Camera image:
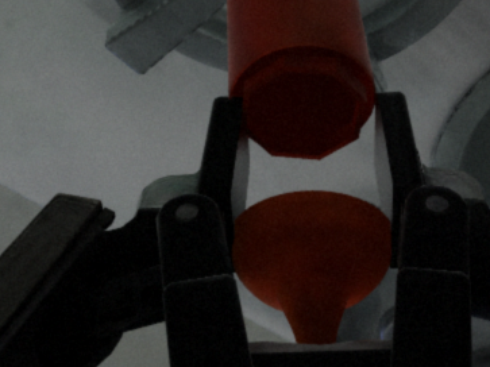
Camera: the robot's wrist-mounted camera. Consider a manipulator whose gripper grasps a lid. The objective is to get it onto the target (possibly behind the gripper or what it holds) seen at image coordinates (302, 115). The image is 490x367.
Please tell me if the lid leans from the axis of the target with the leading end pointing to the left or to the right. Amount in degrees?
right, 0.6°

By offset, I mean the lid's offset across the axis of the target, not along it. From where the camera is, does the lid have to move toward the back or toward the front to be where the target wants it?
front

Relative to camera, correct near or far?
Near

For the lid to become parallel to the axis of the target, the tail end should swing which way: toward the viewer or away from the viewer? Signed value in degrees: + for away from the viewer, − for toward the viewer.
-4.6

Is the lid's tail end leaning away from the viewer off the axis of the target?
yes

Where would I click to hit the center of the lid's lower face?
(311, 240)

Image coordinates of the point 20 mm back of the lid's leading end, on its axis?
(311, 326)

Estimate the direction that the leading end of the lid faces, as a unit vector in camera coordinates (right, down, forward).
[0.00, -0.69, 0.72]

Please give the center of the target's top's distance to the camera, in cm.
19.4 cm

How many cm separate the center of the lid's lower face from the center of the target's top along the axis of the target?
2.69 cm

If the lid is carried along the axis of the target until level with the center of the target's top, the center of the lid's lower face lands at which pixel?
(310, 150)

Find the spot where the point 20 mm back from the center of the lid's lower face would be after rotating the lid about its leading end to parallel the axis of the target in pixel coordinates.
(312, 321)
